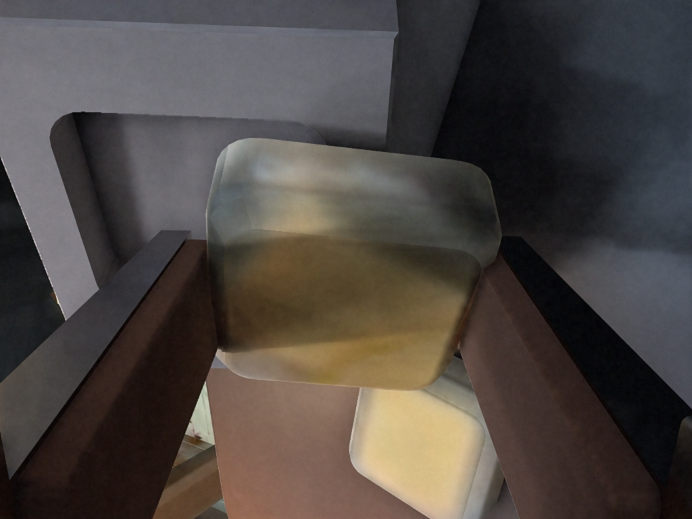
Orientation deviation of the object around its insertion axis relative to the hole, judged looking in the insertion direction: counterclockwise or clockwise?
clockwise
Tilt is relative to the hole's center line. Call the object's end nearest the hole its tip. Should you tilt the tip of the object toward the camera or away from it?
away
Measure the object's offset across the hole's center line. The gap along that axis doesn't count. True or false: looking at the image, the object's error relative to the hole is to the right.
True
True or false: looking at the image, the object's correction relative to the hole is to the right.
False
